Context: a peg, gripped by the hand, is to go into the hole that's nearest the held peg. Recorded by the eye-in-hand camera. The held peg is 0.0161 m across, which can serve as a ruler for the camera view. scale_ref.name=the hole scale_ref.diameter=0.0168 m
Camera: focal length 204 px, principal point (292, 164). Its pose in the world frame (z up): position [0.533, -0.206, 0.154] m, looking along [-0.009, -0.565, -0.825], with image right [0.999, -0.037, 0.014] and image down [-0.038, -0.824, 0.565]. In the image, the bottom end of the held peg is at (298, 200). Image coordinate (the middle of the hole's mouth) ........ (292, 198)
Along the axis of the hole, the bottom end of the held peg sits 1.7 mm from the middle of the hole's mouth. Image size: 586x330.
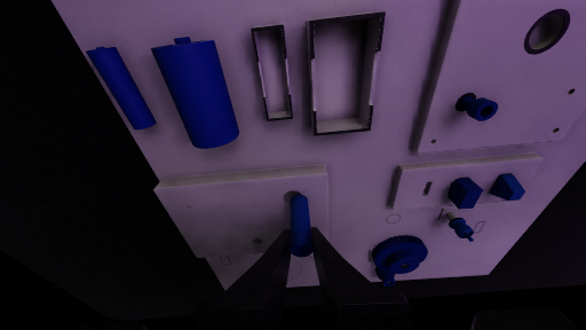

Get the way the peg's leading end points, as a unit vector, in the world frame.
[0.00, 0.00, -1.00]
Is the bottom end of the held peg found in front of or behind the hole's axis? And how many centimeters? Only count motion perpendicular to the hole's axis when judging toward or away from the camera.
behind, 0.20 cm
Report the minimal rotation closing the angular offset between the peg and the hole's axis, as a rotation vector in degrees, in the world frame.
[0, 0, 0]
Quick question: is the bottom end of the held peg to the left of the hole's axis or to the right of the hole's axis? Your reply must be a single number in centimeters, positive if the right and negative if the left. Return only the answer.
0.54
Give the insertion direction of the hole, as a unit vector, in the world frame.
[0.00, 0.00, -1.00]
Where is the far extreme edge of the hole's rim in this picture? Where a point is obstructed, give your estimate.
(293, 204)
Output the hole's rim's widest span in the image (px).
19 px
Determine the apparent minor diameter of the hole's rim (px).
14 px
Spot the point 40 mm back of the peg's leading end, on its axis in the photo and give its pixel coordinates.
(301, 239)
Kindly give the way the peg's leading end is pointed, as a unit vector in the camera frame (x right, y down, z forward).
[-0.02, -0.57, 0.82]
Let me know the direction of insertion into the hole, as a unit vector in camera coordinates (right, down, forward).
[-0.01, -0.56, 0.83]
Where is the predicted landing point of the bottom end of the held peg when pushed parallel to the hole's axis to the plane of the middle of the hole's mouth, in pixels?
(298, 199)
